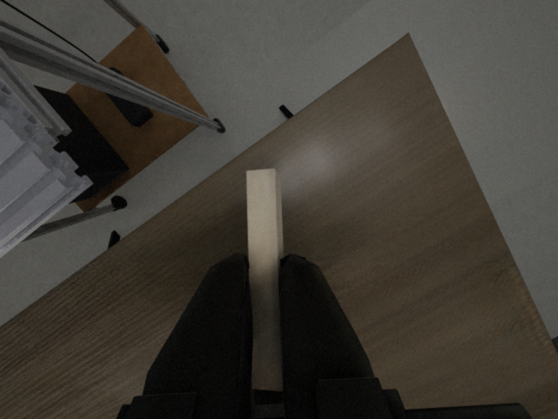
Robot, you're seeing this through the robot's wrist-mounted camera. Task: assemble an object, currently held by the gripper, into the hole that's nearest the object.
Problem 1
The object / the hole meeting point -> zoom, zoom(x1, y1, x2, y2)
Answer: zoom(160, 199, 380, 419)
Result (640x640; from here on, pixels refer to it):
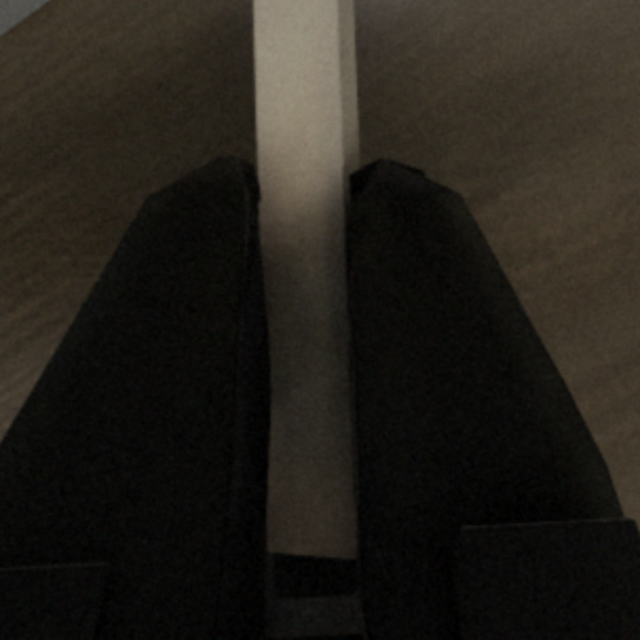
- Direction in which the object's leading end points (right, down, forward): [0.04, 1.00, -0.09]
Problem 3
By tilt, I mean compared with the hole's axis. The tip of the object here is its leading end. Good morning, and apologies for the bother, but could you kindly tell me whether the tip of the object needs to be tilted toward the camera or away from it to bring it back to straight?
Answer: Away
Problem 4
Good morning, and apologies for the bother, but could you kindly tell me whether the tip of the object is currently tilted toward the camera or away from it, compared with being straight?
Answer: Toward
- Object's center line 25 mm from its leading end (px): (315, 295)
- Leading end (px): (322, 524)
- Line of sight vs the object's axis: 58°
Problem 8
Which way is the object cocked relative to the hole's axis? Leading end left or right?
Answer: Left
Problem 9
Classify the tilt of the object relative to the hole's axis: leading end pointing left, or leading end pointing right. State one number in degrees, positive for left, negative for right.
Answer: 3
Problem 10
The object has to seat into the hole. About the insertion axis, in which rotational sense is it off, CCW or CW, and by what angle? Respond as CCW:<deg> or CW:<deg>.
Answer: CW:10
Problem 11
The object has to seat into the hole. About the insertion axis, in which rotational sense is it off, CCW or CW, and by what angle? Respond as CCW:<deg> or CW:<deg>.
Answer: CW:10
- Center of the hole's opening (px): (309, 545)
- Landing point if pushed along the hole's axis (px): (325, 566)
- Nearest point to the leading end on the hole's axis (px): (306, 504)
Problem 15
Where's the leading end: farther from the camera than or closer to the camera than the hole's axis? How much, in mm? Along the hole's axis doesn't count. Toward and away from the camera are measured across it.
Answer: 2.7 mm closer
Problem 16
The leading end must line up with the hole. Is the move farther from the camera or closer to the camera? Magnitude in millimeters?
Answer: 2.7 mm farther
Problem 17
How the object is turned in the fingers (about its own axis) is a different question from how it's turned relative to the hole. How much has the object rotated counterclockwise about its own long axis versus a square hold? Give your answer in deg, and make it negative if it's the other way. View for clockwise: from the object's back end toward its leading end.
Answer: -12
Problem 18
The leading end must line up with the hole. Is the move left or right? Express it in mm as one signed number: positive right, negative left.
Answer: -1.7
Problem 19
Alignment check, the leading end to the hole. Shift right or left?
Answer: Left
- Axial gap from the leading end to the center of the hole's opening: 6.2 mm
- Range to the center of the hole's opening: 9.9 cm
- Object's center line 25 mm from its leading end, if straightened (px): (307, 334)
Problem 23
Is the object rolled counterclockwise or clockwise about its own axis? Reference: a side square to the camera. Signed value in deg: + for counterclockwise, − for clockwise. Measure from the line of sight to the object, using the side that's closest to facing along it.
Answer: -14
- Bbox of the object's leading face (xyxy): [265, 492, 373, 562]
